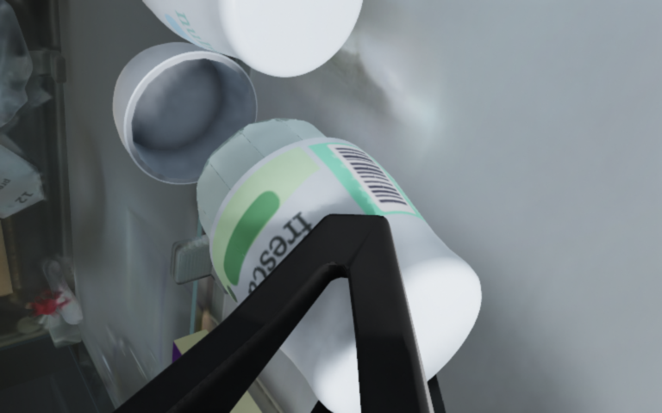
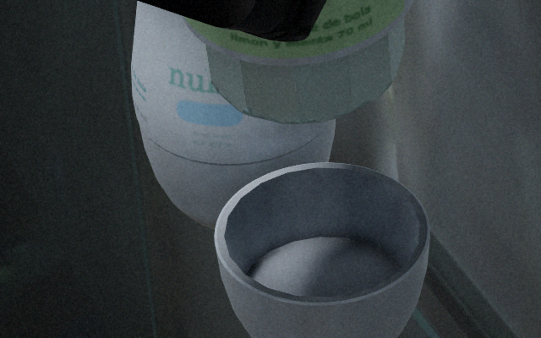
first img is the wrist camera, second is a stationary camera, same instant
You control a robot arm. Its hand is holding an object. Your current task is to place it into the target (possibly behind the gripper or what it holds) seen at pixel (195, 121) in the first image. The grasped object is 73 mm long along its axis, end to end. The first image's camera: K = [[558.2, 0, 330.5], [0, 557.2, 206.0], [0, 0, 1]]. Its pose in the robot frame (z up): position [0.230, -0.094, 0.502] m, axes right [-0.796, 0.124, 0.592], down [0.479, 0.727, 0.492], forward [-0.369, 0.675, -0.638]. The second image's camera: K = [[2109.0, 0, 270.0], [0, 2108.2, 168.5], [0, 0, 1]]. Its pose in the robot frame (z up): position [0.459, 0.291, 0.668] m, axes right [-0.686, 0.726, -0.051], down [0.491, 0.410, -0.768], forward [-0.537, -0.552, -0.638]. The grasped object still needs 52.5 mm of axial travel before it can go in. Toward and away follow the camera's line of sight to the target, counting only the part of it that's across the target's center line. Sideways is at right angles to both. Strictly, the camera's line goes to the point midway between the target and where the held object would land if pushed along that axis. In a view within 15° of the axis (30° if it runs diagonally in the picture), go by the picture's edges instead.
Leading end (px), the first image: [265, 182]
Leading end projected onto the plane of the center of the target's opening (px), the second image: [313, 227]
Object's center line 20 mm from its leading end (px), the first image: [296, 218]

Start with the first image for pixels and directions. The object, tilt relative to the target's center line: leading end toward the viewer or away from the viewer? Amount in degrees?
Away, 0.9°
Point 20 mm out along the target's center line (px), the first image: [220, 144]

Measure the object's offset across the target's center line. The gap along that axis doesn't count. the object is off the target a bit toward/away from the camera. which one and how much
toward, 2.4 mm

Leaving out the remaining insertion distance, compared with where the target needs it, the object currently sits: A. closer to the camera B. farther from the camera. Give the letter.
A
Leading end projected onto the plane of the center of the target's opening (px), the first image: [192, 117]
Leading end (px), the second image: [304, 57]
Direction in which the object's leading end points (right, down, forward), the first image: [-0.53, -0.55, 0.65]
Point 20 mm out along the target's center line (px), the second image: [319, 167]
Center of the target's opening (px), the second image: [321, 230]

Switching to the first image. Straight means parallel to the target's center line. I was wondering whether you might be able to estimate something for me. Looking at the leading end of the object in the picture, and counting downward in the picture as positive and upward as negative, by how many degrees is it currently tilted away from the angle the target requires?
-4.9°

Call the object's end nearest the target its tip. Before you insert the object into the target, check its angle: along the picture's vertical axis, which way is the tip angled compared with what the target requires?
Up

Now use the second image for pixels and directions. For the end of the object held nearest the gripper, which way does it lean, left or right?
left

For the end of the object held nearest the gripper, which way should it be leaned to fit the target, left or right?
right

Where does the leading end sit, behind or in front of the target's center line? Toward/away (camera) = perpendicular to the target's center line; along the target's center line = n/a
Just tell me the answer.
Behind
